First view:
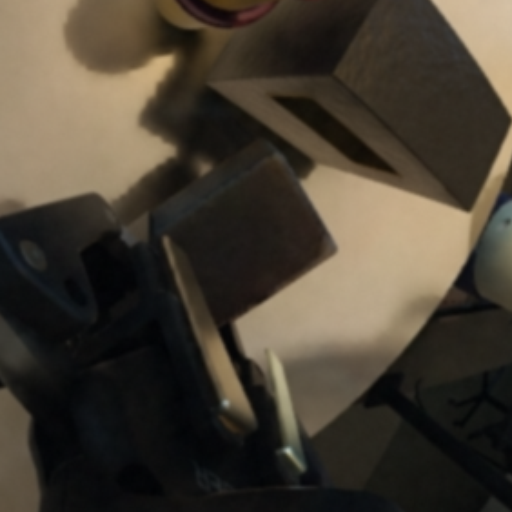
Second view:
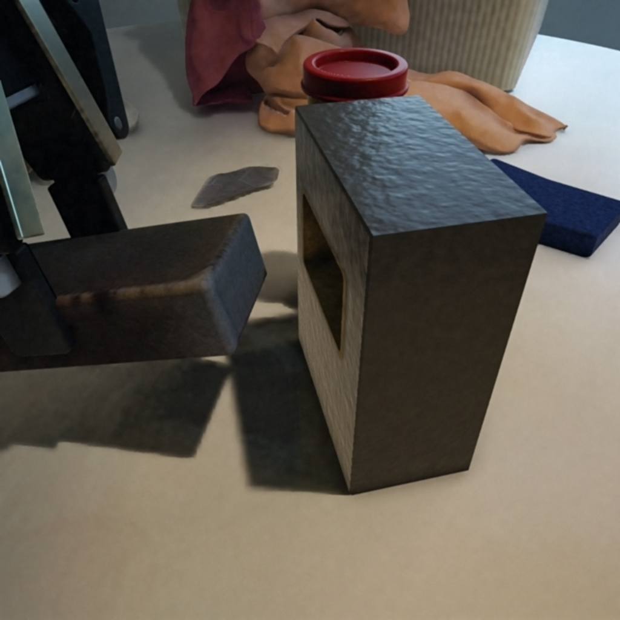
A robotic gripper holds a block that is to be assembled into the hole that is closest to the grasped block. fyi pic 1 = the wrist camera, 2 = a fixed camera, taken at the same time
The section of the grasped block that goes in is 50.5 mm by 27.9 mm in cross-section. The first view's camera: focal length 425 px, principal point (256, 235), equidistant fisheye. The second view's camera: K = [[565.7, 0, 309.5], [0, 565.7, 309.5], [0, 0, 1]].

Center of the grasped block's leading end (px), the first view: (302, 192)
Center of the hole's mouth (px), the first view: (335, 134)
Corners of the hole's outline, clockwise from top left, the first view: (268, 95), (311, 97), (400, 175), (353, 162)
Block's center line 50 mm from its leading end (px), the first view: (199, 261)
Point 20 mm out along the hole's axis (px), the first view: (311, 177)
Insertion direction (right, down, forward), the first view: [0.51, -0.86, -0.05]
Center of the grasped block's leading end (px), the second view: (243, 279)
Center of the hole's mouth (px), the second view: (320, 268)
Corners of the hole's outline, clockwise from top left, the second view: (302, 190), (343, 276), (340, 354), (303, 261)
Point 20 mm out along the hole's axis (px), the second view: (263, 276)
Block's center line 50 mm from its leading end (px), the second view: (115, 293)
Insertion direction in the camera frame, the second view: [0.97, -0.15, 0.18]
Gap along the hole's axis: 27.1 mm
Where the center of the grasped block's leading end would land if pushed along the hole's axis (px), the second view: (320, 268)
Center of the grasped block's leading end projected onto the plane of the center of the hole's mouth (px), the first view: (335, 135)

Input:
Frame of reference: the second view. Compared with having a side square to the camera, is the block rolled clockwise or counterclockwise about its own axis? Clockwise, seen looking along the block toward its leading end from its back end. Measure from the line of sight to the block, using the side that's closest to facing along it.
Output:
Clockwise

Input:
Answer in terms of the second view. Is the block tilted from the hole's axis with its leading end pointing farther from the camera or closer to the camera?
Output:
Closer

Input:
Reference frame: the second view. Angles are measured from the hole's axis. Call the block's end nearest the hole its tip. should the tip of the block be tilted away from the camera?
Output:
yes

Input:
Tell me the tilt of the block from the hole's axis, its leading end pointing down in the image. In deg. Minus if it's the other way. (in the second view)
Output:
2

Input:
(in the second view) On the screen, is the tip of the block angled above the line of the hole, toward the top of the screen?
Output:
No

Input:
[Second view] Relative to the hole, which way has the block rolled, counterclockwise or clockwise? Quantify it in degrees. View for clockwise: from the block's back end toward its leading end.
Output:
Counterclockwise, 7°
